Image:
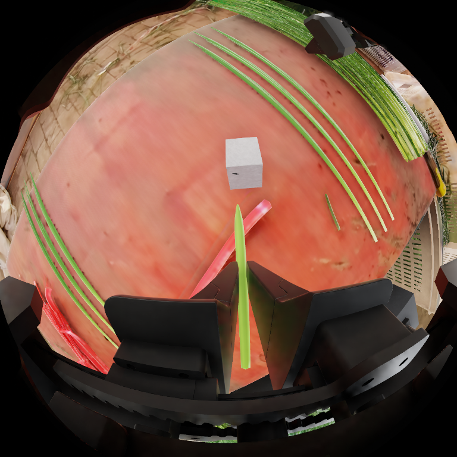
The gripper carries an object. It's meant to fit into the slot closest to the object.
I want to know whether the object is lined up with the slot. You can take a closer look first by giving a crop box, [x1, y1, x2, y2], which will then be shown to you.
[190, 140, 290, 240]
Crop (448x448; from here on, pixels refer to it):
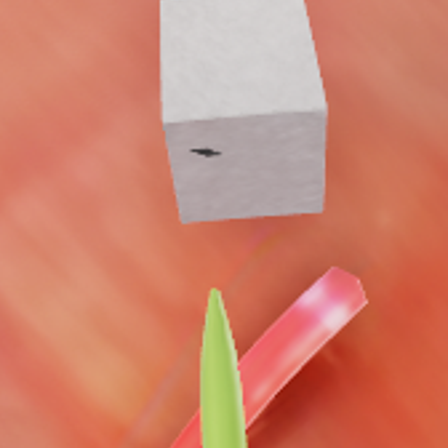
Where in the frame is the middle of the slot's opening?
[207, 152]
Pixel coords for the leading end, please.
[214, 288]
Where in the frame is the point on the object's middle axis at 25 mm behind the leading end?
[223, 425]
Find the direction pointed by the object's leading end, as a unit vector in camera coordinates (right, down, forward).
[-0.03, -0.89, 0.46]
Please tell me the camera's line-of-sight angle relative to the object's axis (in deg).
55.1°
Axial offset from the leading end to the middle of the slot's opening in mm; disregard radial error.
29.2 mm
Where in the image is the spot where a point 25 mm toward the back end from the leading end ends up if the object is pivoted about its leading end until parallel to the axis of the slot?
[221, 426]
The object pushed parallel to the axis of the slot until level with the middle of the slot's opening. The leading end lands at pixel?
[207, 160]
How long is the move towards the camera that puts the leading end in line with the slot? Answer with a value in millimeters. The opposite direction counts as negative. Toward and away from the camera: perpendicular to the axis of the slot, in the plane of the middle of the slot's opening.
2.1
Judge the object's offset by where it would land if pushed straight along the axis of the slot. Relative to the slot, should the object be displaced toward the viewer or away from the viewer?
Toward the viewer
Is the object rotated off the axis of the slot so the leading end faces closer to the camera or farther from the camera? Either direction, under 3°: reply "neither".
neither
